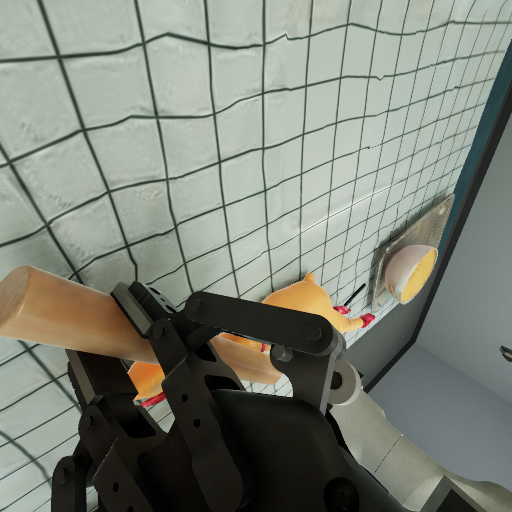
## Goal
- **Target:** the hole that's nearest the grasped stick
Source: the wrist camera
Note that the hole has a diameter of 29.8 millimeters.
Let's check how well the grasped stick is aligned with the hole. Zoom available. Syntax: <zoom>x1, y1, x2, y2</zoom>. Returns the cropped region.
<zoom>200, 270, 410, 480</zoom>
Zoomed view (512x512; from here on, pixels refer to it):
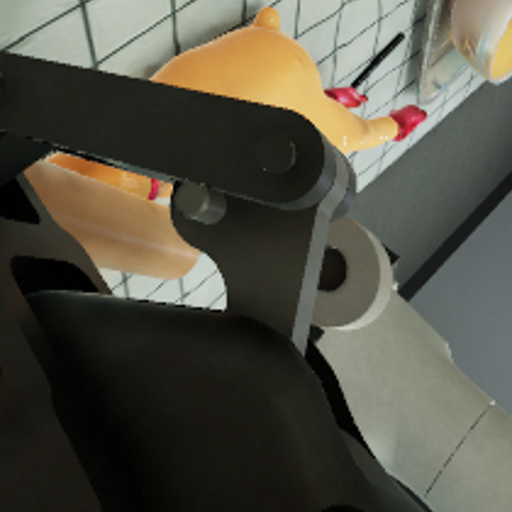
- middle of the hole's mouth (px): [325, 267]
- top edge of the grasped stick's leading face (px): [180, 211]
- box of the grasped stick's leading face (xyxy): [142, 210, 201, 280]
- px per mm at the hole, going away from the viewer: 1.5
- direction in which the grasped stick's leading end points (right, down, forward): [0.45, 0.42, 0.78]
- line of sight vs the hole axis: 17°
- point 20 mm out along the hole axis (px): [316, 264]
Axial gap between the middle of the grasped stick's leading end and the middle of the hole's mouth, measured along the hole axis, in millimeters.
Unclear at this size: probably 224 to 279 mm. A closer look would help.
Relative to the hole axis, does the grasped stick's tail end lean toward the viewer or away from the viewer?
toward
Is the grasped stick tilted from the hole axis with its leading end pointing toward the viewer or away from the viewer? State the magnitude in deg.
3° away
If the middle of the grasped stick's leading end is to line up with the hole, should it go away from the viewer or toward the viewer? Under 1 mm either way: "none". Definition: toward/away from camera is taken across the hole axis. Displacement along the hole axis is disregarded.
away
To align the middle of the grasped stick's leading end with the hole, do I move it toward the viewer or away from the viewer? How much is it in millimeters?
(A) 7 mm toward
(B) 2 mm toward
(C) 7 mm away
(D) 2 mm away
C
